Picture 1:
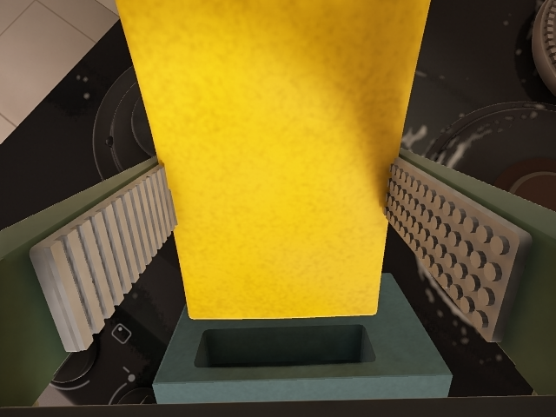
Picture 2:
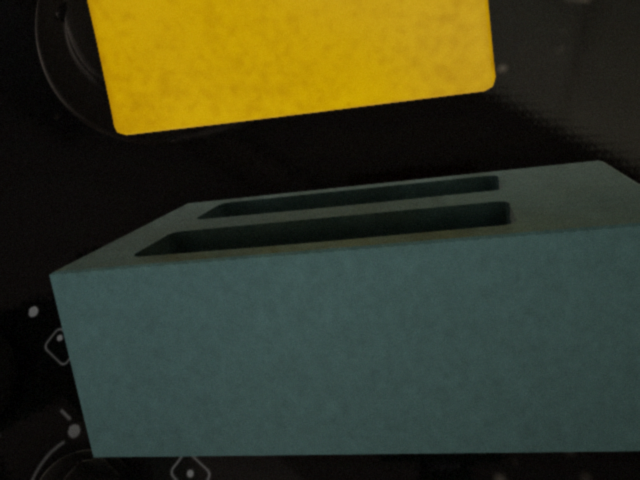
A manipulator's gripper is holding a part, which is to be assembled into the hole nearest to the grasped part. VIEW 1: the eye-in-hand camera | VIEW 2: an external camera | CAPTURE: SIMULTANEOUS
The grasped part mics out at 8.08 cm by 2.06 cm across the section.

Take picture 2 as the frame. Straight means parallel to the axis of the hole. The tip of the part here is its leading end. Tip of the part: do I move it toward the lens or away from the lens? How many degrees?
Toward the lens, 6°
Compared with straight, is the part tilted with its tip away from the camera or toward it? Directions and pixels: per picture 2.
It's tilted with its tip away from the camera.
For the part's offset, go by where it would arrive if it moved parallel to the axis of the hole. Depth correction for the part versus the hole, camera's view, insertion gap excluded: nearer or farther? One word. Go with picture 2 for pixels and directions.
farther
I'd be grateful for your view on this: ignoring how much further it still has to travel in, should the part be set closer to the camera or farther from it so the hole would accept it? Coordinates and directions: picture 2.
farther
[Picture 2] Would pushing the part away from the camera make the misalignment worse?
No
